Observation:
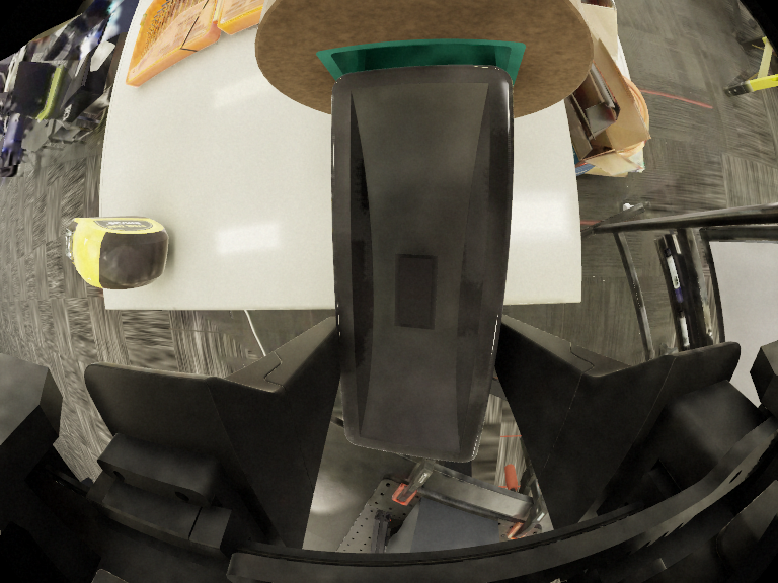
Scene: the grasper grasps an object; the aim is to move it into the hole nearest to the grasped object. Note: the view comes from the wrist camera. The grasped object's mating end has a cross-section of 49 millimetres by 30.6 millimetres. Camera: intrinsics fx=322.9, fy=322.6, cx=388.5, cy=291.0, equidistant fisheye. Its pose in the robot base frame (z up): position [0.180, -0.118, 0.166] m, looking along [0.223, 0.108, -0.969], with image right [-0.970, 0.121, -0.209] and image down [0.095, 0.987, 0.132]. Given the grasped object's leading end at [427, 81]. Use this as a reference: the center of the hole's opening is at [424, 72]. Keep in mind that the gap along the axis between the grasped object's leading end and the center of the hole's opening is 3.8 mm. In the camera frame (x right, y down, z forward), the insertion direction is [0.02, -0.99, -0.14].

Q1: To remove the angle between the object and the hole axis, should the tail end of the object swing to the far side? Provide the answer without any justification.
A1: No

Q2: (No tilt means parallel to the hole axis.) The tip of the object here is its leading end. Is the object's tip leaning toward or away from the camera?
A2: It's leaning toward the camera.

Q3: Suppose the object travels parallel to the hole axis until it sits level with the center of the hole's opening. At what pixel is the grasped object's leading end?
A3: [427, 71]

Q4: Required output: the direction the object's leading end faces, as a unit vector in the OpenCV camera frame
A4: [0.00, -0.95, -0.30]

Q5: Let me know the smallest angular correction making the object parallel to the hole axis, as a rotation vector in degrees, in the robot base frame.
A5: [9, -1, 1]

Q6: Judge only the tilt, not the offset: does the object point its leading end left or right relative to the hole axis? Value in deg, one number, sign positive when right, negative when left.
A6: 0

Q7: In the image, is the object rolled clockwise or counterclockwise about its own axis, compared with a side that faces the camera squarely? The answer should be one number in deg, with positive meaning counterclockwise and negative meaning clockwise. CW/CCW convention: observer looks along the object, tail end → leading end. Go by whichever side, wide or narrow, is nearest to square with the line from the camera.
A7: 8

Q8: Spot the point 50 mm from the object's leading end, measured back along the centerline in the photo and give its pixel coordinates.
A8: [426, 242]

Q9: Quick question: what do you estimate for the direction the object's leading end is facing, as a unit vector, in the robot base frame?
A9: [-0.16, -0.97, 0.16]

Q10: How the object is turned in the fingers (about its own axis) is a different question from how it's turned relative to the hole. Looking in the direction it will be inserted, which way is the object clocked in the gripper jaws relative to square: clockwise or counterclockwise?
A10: Counterclockwise

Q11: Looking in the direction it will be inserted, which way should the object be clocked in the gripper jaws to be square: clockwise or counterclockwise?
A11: Clockwise

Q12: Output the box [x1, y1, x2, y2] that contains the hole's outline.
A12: [328, 46, 514, 98]

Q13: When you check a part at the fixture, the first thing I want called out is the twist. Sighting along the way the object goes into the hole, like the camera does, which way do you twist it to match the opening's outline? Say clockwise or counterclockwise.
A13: clockwise

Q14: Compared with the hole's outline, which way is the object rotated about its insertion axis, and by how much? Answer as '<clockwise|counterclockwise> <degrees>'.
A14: counterclockwise 5

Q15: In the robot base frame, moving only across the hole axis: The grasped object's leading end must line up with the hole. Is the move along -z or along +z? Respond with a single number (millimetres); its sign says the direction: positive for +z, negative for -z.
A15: 0
